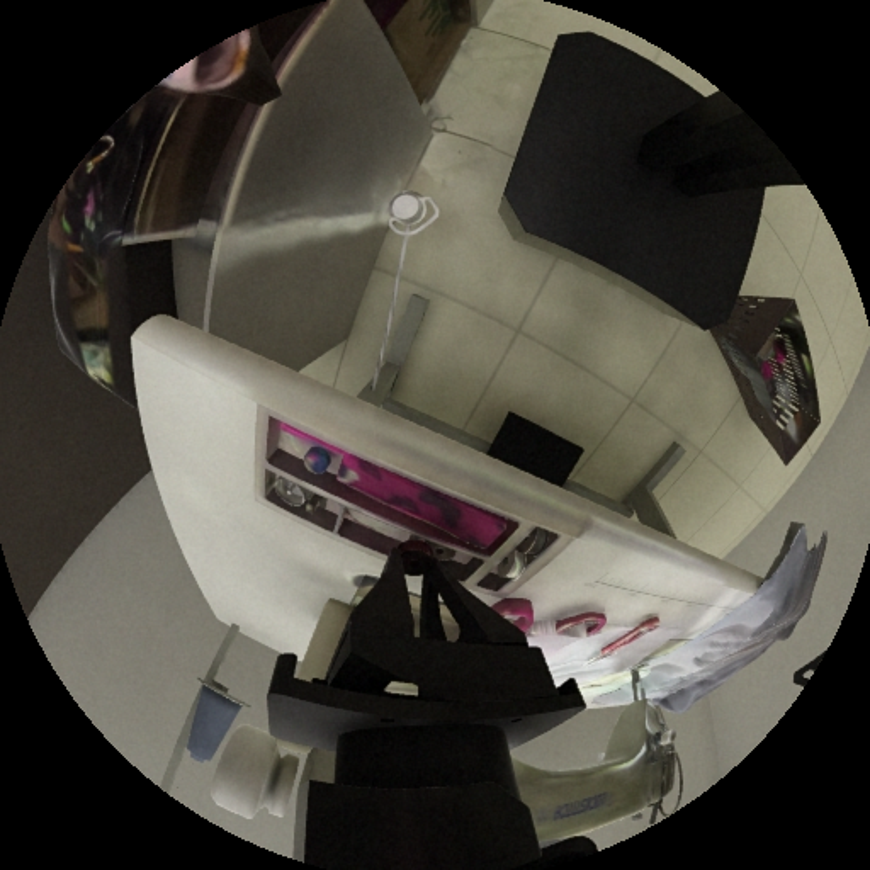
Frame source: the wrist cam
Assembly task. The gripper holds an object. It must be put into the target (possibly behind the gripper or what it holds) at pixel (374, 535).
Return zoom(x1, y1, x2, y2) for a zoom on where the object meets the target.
zoom(290, 440, 550, 700)
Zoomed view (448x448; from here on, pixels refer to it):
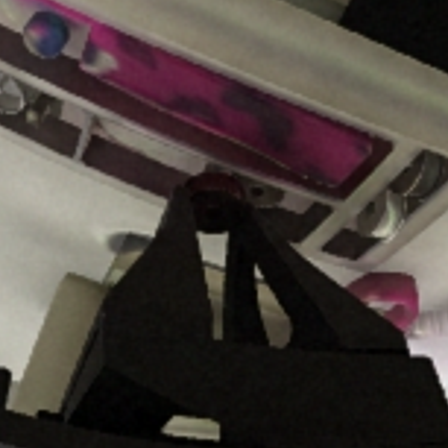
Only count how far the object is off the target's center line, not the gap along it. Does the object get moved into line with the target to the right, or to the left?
left
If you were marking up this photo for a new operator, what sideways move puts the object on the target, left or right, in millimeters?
Left, 24.6 mm
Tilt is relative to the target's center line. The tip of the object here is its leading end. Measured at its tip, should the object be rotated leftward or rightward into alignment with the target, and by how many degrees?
Rightward, 8°
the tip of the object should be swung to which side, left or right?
right
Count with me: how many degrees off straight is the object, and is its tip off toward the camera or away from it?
10 degrees, away from the camera.
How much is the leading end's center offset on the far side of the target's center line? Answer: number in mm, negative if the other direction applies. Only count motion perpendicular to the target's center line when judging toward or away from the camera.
-8.4
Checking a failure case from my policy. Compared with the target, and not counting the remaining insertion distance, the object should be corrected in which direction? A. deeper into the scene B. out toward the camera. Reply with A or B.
A
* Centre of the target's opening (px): [144, 165]
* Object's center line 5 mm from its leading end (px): [213, 205]
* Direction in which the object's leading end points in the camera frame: [-0.05, -0.40, 0.92]
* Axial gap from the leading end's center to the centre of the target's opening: 9.7 mm
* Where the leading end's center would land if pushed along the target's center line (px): [218, 171]
